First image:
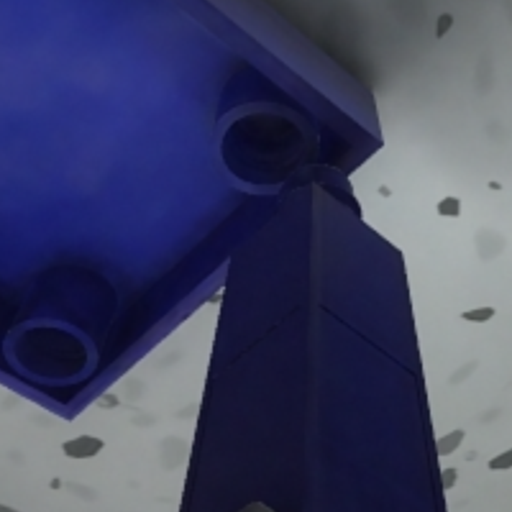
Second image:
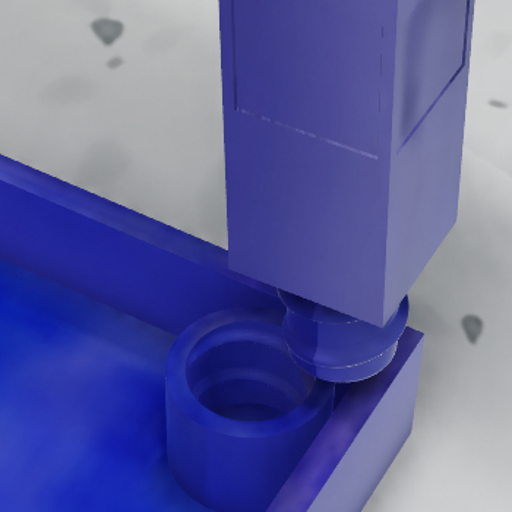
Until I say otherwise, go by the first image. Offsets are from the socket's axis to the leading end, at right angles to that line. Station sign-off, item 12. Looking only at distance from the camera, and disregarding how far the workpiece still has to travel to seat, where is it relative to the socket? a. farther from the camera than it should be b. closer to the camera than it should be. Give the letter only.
a
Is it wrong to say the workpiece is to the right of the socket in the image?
No
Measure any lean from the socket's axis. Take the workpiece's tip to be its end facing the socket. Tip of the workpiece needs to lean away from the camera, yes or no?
No
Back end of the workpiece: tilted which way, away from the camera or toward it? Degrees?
Toward the camera, 2.5°
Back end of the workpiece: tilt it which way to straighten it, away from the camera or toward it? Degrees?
Away from the camera, 2.5°
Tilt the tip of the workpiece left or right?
Left
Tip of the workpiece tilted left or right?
Right
